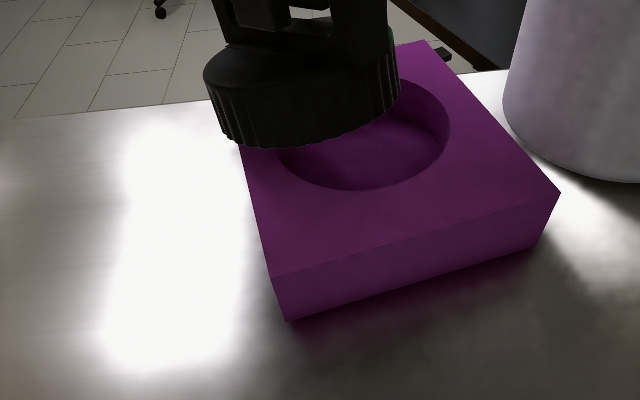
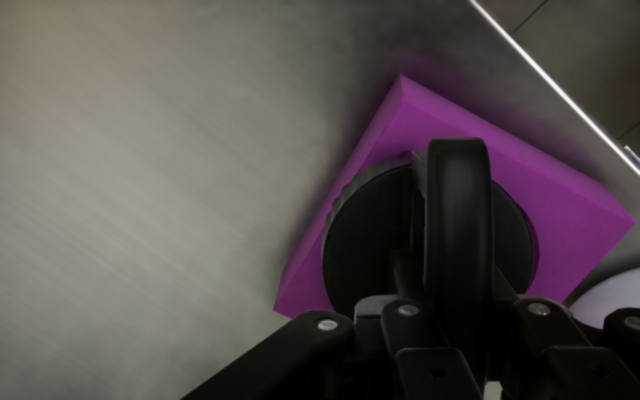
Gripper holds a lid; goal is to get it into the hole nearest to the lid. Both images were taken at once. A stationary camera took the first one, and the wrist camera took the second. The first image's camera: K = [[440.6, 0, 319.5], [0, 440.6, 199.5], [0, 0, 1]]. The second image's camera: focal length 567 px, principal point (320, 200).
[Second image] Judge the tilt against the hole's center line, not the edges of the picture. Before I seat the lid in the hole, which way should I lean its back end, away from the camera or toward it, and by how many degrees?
Away from the camera, by 11.9 degrees.
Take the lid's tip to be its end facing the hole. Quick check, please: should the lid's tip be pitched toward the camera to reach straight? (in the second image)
Yes
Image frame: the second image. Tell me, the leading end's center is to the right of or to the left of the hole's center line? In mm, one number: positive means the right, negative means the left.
-9
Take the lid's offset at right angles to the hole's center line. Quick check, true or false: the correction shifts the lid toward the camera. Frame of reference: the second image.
False
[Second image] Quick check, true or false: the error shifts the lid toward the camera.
True
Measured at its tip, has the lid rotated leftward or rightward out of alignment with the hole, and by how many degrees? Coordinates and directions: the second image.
Leftward, 6.6°
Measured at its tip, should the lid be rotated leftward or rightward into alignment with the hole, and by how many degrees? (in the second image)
Rightward, 6.6°
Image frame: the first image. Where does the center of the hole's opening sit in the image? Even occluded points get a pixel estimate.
(358, 124)
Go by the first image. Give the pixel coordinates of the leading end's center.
(308, 101)
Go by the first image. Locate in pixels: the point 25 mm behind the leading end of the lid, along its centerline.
(293, 36)
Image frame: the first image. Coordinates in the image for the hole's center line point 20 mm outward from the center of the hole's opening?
(356, 81)
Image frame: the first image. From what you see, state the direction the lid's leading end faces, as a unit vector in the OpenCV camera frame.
[0.20, 0.78, 0.59]
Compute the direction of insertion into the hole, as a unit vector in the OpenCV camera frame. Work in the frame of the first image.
[0.10, 0.65, 0.75]
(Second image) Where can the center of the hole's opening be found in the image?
(445, 261)
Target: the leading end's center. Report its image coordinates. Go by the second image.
(418, 245)
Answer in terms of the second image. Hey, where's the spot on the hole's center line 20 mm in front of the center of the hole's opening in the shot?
(451, 292)
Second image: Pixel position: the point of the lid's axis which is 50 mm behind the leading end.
(446, 303)
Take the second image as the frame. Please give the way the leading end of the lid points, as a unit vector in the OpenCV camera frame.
[0.01, -0.24, 0.97]
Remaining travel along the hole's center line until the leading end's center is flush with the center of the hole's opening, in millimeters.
12 mm
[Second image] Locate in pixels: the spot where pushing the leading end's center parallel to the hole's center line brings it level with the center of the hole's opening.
(415, 229)
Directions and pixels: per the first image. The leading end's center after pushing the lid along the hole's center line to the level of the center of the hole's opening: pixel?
(312, 125)
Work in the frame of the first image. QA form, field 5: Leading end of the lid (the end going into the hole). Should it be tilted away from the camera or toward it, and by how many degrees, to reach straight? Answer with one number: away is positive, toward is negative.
12.4°
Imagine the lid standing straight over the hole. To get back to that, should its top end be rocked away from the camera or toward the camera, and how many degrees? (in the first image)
Toward the camera, 12.4 degrees.
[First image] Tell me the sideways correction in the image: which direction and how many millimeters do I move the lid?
Right, 18 mm
